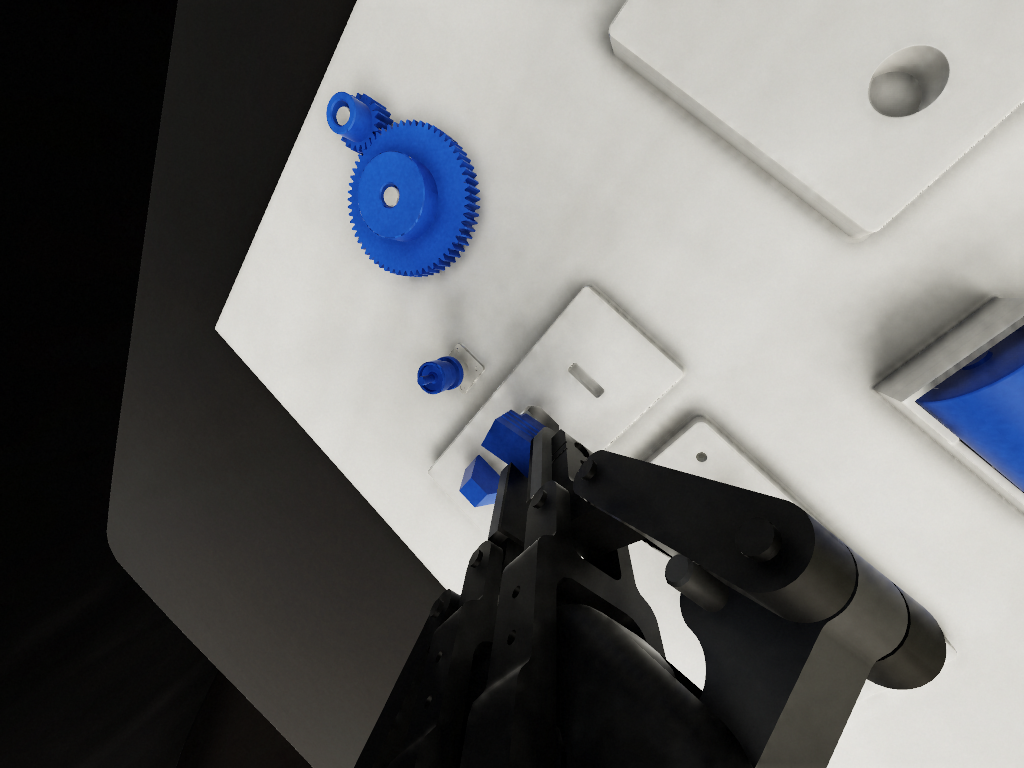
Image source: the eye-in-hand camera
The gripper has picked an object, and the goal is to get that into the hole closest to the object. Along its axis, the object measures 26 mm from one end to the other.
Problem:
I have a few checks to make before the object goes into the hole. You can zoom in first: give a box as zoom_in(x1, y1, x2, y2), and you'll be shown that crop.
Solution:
zoom_in(480, 360, 580, 460)
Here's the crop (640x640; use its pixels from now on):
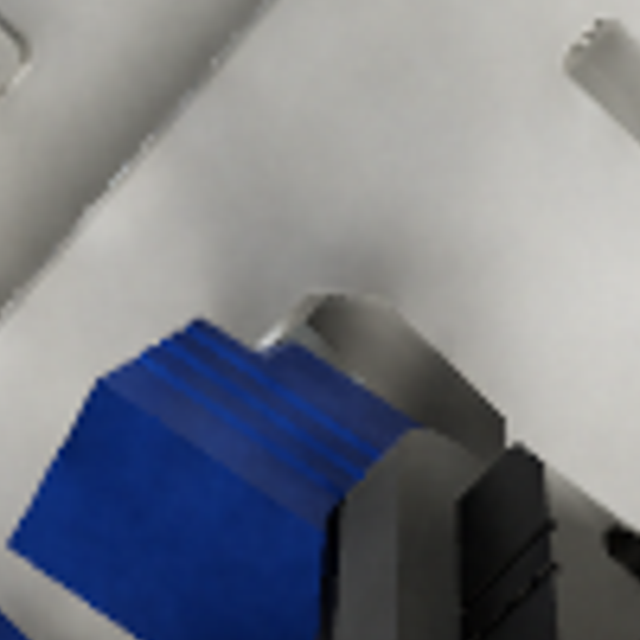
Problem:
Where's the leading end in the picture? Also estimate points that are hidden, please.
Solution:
(344, 442)
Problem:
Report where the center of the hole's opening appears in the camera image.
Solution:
(392, 408)
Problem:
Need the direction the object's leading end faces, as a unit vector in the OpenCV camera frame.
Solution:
[0.37, -0.17, 0.91]
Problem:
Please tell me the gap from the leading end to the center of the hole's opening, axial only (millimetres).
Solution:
2.9
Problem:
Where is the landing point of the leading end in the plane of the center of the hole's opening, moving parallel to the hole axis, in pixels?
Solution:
(358, 430)
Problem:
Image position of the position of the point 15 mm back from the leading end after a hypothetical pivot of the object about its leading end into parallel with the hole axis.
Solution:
(263, 512)
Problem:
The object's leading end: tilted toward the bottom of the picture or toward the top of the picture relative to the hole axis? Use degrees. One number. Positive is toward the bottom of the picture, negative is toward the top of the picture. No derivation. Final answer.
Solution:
0.5
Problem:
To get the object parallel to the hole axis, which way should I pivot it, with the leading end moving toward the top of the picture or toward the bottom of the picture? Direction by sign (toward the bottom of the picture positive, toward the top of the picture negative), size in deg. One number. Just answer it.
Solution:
-0.5
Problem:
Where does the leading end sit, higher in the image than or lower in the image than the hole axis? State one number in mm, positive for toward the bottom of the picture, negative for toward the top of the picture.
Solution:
1.8
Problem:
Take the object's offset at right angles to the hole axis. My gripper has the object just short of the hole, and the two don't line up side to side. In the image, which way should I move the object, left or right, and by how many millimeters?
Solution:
Right, 2.4 mm
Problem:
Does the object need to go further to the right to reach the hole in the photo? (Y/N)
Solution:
Y
